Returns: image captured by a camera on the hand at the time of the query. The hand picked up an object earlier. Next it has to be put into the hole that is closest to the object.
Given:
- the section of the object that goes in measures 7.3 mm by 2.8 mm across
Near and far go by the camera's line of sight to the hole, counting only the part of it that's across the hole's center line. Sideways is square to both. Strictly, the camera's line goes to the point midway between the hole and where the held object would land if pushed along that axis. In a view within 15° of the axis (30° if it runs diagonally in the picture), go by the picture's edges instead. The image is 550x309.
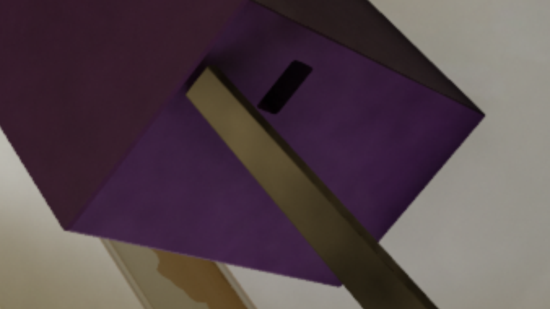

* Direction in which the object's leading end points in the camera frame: [-0.64, -0.69, 0.35]
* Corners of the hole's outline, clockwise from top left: (294, 59), (314, 68), (276, 115), (255, 107)
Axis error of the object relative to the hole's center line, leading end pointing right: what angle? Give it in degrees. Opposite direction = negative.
-1
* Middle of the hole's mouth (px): (285, 87)
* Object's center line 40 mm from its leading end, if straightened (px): (352, 267)
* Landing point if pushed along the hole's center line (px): (198, 76)
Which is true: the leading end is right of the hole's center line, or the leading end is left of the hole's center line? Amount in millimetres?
Left, 9.1 mm
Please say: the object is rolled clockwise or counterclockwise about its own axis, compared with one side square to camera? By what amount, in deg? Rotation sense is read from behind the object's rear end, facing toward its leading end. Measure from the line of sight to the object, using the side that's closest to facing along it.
Counterclockwise, 26°
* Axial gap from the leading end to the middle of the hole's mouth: 0.8 mm
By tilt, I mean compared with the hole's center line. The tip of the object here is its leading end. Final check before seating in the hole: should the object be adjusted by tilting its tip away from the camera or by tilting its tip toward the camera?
It should be adjusted by tilting its tip 16° away from the camera.
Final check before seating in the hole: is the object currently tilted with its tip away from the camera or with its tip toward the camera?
It is tilted with its tip 16° toward the camera.
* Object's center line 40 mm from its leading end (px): (377, 284)
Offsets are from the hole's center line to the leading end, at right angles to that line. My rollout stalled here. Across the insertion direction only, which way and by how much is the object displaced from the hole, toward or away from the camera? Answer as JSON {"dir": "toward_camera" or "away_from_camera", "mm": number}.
{"dir": "toward_camera", "mm": 15.9}
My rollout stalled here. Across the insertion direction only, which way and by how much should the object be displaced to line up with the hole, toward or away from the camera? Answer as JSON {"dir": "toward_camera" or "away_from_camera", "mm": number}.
{"dir": "away_from_camera", "mm": 15.9}
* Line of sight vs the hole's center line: 53°
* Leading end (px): (200, 79)
